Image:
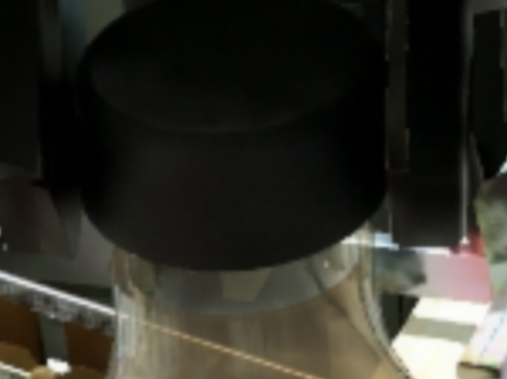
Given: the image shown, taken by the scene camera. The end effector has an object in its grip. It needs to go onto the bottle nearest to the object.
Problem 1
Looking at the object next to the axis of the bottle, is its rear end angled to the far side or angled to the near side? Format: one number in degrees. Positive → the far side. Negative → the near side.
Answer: -5
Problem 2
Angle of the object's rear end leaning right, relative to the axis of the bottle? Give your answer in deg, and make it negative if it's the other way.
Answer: 1
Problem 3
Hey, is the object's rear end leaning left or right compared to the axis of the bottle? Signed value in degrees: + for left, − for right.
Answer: -1
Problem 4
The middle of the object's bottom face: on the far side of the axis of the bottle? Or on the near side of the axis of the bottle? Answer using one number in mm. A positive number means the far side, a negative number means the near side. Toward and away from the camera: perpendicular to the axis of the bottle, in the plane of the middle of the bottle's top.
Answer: 0.6
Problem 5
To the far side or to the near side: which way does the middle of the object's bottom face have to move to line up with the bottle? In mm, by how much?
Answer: 0.6 mm to the near side
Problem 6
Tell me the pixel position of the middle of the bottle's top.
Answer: [244, 250]
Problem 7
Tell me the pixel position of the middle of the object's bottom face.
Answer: [236, 181]
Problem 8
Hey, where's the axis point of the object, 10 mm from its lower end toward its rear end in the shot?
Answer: [230, 93]
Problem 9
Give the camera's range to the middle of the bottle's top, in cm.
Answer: 23.7 cm
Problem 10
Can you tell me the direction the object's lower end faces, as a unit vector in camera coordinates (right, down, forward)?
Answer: [0.02, 0.80, 0.60]
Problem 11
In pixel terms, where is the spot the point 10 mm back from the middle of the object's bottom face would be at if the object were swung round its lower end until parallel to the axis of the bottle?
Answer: [227, 88]
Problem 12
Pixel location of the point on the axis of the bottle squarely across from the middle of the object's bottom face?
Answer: [238, 184]
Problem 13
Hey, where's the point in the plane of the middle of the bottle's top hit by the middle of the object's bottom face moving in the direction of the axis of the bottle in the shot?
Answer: [242, 247]
